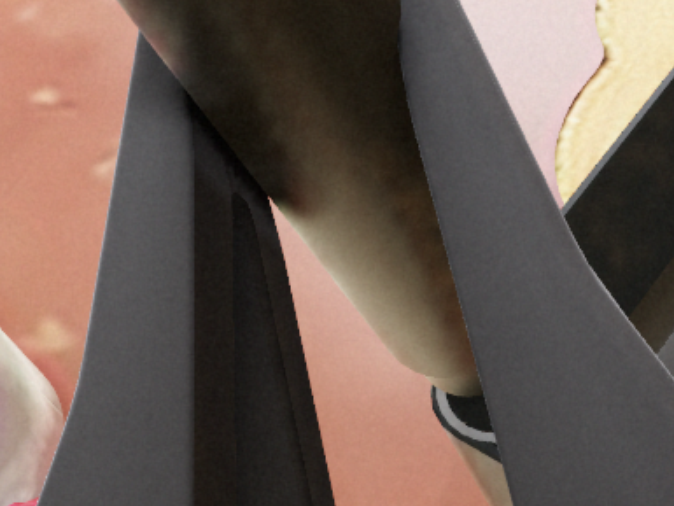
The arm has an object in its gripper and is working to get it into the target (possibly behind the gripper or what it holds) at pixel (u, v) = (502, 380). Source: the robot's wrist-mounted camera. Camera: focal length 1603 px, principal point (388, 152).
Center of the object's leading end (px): (469, 343)
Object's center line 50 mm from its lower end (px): (394, 213)
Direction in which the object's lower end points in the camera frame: [0.19, 0.36, 0.92]
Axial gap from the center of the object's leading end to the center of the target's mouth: 4.7 mm
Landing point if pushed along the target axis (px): (477, 363)

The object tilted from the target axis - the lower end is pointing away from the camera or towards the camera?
Away

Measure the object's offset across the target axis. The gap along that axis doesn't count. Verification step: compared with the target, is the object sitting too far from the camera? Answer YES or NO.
YES

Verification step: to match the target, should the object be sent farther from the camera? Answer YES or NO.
NO
